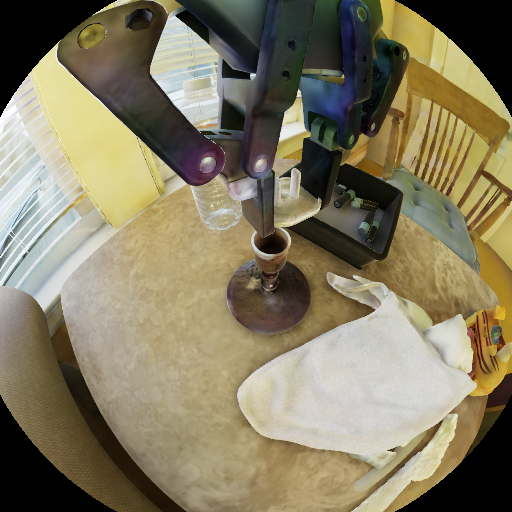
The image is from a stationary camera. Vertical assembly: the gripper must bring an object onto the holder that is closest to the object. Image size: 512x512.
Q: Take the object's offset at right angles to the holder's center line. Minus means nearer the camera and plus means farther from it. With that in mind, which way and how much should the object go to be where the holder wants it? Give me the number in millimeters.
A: +6.4 mm
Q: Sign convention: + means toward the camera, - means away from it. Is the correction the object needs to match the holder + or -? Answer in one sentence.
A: The correction is -.
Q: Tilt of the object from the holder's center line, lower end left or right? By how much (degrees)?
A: 1° right
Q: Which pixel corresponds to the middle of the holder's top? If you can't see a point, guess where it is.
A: (271, 239)
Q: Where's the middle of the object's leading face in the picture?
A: (285, 201)
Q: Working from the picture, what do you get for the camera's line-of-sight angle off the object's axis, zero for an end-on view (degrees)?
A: 50
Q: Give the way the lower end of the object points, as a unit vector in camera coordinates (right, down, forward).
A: [0.05, 0.56, 0.83]
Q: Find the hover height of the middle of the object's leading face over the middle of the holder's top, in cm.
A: 4.22
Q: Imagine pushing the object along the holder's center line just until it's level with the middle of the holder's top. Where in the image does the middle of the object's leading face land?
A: (280, 247)
